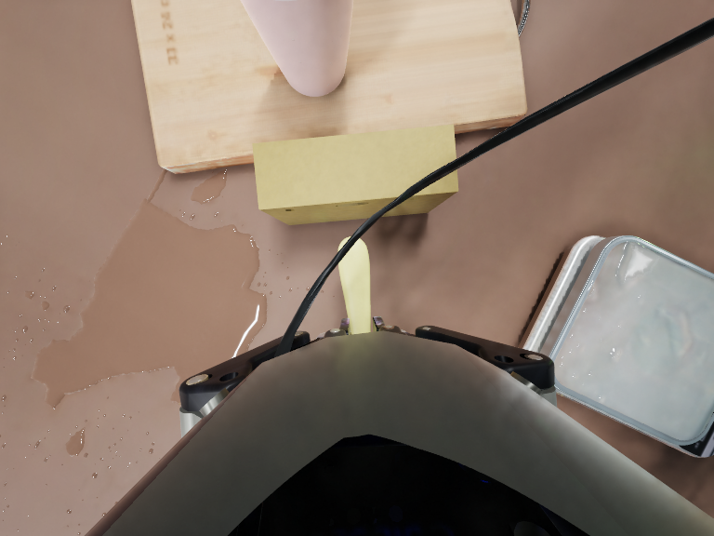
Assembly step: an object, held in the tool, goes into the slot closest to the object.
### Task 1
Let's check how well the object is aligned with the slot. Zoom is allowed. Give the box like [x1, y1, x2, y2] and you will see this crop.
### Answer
[240, 180, 450, 390]
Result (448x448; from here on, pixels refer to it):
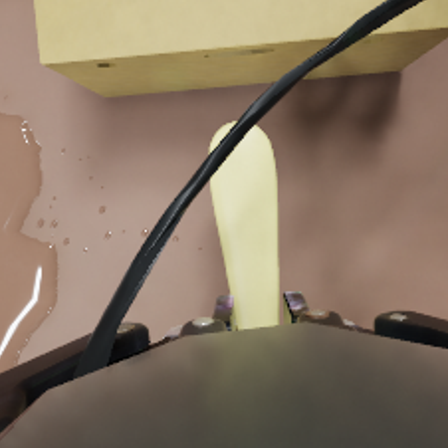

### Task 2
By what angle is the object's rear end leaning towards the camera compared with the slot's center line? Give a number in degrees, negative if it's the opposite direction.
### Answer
1.2

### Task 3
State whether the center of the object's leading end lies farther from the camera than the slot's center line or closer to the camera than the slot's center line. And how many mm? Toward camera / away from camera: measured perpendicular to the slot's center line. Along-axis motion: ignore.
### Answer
Can't tell exactly from this view: probably between 1.0 mm closer and 11.0 mm farther. A closer look or another angle would help.

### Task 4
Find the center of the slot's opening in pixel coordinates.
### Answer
[239, 53]

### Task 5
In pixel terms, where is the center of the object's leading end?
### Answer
[237, 121]

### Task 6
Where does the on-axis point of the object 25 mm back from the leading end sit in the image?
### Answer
[244, 193]

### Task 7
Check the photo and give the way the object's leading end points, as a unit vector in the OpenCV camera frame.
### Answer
[-0.09, -1.00, -0.01]

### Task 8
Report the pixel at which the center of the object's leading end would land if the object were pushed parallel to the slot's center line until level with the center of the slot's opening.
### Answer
[231, 57]

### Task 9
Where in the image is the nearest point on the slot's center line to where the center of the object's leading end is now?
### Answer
[245, 119]
